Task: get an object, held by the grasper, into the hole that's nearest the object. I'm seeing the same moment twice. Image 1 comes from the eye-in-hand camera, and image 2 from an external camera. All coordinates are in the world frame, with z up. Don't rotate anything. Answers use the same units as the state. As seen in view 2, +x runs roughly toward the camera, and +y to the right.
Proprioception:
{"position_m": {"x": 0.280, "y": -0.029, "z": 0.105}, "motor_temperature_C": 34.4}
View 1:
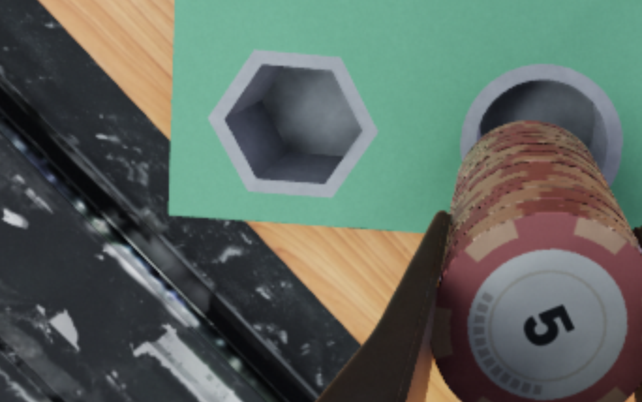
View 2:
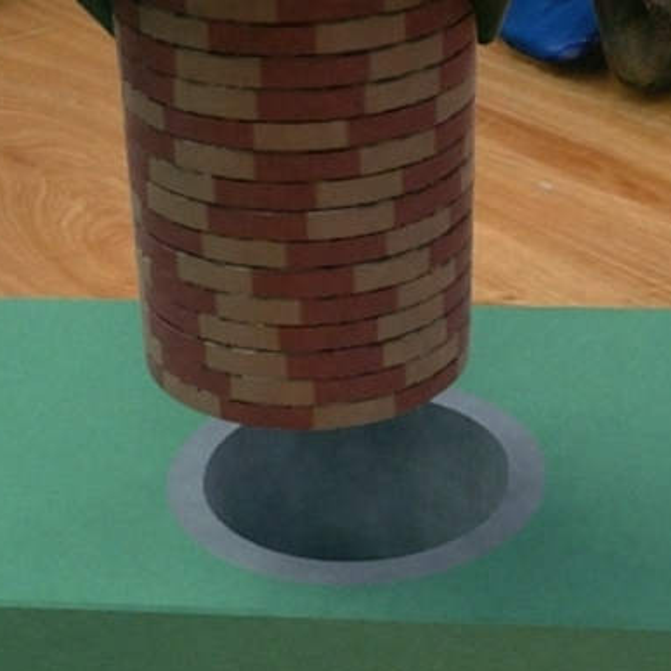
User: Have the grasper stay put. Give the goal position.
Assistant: {"x": 0.280, "y": -0.029, "z": 0.105}
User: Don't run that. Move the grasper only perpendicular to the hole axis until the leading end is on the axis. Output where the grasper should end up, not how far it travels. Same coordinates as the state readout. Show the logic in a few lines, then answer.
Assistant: Now at {"x": 0.280, "y": -0.029, "z": 0.105}
Move by {"x": -0.007, "y": 0.004, "z": 0.000}
x: 0.280 - 0.007 = 0.273
y: -0.029 + 0.004 = -0.025
z: 0.105 + 0.000 = 0.105
=> {"x": 0.273, "y": -0.025, "z": 0.105}
